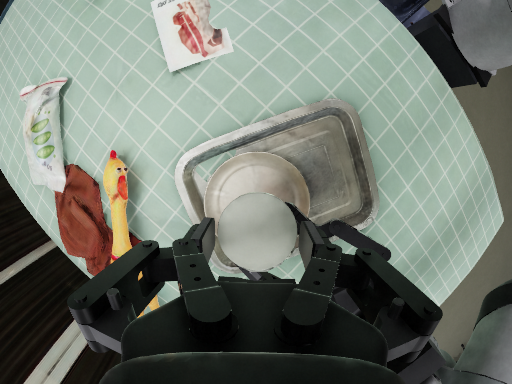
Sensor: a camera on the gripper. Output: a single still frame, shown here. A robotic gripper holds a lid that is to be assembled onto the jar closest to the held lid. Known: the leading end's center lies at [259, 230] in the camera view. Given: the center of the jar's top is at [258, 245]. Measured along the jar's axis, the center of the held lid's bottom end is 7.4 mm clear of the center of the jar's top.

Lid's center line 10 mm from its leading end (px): [259, 234]
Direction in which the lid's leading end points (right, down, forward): [0.01, -0.05, 1.00]
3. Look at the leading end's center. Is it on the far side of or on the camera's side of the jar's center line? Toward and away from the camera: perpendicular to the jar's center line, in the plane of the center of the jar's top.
Camera's side
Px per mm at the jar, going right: 1.3
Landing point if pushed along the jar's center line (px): [259, 226]
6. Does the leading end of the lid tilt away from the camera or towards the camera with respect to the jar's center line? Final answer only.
Away
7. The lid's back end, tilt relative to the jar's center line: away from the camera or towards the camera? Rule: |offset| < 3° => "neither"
Towards
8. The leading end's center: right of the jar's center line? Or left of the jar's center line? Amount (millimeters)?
Right, 1 mm
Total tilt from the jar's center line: 11°
